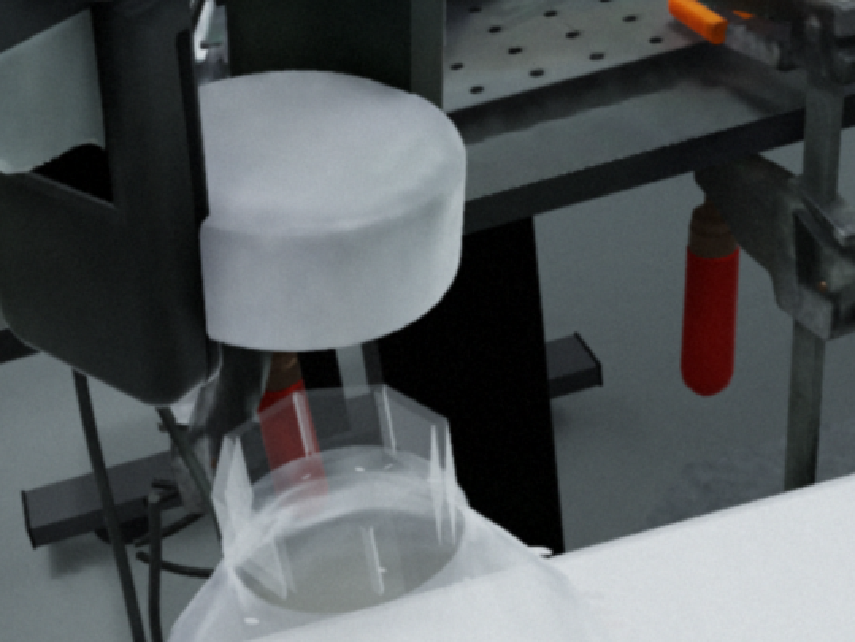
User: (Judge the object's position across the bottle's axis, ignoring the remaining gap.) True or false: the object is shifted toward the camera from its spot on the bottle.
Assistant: False
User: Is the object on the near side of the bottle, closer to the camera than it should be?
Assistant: No
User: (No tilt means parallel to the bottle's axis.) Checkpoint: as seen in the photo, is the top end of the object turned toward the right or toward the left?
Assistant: right
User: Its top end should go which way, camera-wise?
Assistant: Away from the camera.
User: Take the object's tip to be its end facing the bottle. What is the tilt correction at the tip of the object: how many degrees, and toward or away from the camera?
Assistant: 3° toward the camera
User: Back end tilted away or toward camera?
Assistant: toward
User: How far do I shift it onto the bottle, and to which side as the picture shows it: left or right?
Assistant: 0.7 mm to the left
